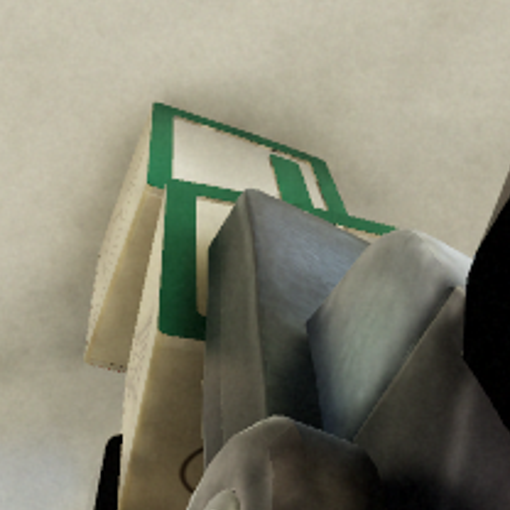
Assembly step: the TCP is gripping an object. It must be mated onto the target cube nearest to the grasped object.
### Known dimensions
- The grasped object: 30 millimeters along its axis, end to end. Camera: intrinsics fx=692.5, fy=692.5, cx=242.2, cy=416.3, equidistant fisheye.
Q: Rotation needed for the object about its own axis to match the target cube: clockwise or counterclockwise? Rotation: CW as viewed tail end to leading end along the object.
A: Clockwise

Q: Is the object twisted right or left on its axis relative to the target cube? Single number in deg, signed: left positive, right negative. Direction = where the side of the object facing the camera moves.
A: 8

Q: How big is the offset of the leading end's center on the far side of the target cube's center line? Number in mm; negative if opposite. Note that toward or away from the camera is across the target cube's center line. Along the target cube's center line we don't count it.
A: -2.6

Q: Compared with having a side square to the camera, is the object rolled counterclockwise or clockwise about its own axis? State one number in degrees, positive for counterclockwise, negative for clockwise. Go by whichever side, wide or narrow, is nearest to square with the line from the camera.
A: -22

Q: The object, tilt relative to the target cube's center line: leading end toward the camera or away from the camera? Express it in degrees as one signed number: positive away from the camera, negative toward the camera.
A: 2

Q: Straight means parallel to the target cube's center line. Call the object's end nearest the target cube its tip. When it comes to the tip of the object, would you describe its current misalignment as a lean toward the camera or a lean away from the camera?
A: Away
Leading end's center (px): [258, 302]
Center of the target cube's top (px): [217, 310]
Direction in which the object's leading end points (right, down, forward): [-0.06, -0.70, 0.72]
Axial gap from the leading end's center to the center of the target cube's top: 2.8 mm
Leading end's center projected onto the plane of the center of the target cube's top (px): [256, 289]
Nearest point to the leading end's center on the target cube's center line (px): [218, 323]
